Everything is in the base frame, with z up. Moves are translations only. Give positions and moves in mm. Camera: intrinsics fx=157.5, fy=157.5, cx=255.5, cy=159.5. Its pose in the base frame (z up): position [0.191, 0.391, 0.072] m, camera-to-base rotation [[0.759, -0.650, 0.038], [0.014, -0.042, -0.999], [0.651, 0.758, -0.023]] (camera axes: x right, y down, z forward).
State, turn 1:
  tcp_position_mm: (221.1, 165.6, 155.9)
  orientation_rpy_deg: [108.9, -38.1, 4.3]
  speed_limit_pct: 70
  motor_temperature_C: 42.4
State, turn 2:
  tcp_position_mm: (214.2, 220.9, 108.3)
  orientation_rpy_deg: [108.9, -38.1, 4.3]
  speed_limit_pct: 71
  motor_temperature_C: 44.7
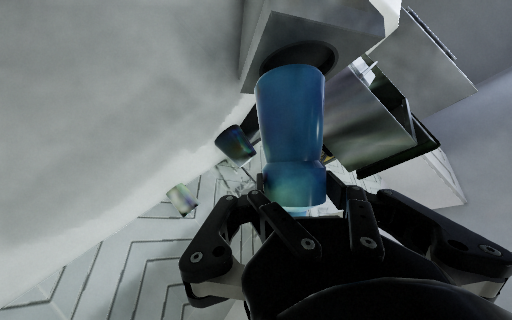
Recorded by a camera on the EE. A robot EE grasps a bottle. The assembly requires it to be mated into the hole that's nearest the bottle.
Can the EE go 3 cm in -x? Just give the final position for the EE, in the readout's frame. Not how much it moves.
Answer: (184.2, 220.9, 108.3)

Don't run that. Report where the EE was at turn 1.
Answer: (221.1, 165.6, 155.9)
